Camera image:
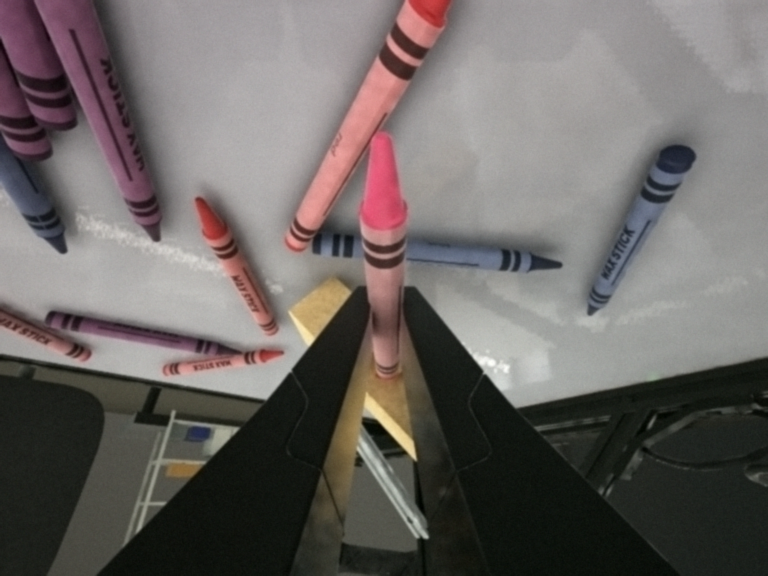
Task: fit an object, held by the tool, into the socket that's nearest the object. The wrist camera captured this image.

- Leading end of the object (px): (387, 369)
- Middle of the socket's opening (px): (386, 362)
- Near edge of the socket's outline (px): (387, 379)
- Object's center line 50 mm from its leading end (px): (385, 297)
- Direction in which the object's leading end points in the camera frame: [0.02, 0.53, 0.85]
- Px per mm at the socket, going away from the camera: 2.7
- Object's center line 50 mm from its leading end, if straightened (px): (383, 300)
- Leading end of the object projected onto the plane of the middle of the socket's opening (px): (387, 370)
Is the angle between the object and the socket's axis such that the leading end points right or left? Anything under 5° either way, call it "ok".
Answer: ok
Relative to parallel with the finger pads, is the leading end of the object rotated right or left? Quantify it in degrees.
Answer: Right, 1°
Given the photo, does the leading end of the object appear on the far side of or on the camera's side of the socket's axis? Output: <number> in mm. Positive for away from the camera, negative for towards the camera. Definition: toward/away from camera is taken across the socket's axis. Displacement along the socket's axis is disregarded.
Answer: -3.0
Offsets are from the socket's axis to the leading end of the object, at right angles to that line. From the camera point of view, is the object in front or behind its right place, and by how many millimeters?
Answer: In front, 3.0 mm
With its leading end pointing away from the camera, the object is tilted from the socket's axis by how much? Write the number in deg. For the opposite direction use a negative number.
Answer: -1
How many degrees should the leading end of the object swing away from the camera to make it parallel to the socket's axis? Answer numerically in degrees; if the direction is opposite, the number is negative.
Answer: 1
